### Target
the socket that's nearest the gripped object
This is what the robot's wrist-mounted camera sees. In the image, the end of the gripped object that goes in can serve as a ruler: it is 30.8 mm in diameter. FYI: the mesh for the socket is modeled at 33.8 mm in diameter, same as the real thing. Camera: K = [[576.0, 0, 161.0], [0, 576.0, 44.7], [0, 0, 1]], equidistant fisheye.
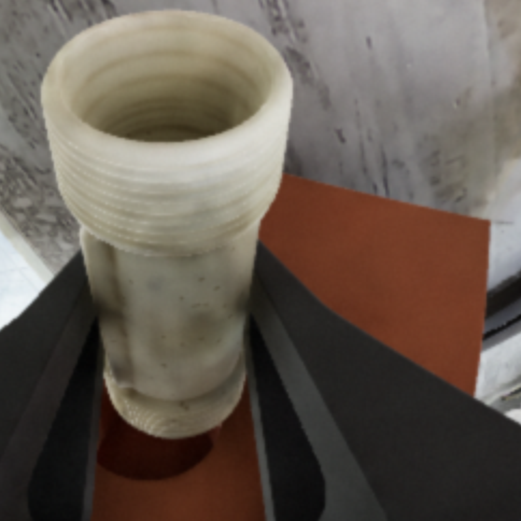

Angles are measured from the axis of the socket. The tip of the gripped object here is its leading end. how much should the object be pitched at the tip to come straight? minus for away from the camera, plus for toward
+4°
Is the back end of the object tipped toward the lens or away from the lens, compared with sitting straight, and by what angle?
Toward the lens, 4°
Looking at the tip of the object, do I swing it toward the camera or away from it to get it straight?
Toward
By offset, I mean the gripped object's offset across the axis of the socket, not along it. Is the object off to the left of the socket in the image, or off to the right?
It's off to the right.
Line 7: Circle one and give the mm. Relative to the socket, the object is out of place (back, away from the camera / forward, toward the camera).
Back, away from the camera, 5.2 mm
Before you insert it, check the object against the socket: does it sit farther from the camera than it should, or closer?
Farther
